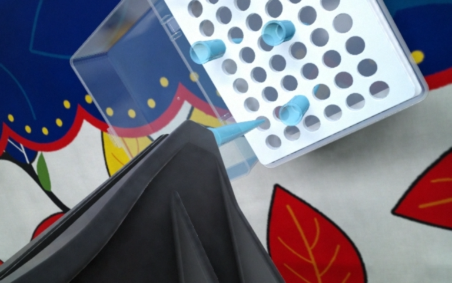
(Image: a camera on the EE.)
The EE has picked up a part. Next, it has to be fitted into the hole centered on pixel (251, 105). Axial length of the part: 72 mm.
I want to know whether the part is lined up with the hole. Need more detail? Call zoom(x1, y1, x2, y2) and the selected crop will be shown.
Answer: zoom(220, 80, 320, 180)
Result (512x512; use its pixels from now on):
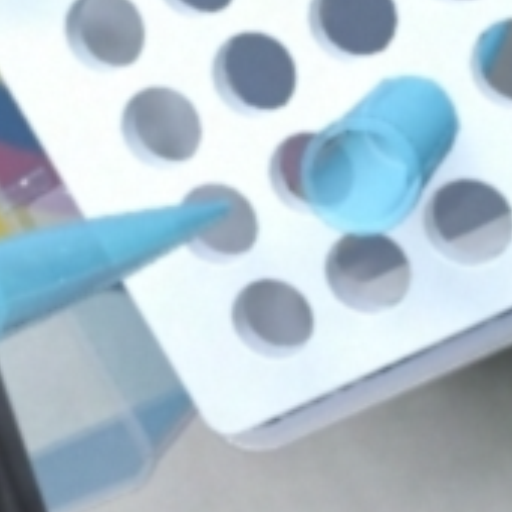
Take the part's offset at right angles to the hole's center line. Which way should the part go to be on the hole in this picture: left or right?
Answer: left
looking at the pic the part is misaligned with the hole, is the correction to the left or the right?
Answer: to the left
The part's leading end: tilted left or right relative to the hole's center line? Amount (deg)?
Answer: right, 4.2°
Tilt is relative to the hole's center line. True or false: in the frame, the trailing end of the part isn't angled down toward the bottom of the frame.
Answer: True
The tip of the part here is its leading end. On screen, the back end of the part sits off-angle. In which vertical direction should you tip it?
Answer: Down
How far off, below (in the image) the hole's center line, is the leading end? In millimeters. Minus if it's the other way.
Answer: 6
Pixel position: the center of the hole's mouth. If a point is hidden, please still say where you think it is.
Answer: [160, 129]
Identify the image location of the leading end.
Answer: [224, 208]
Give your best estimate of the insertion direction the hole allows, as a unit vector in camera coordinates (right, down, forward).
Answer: [0.39, -0.32, 0.86]
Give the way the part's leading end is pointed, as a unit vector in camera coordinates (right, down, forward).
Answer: [0.45, -0.18, 0.87]
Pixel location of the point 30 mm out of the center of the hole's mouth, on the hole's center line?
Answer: [37, 219]
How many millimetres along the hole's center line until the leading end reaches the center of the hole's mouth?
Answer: 2 mm
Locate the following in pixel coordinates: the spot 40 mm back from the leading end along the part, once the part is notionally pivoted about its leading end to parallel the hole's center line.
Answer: [63, 356]
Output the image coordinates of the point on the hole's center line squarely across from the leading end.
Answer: [152, 135]
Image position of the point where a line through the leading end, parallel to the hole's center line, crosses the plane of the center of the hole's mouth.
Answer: [231, 201]
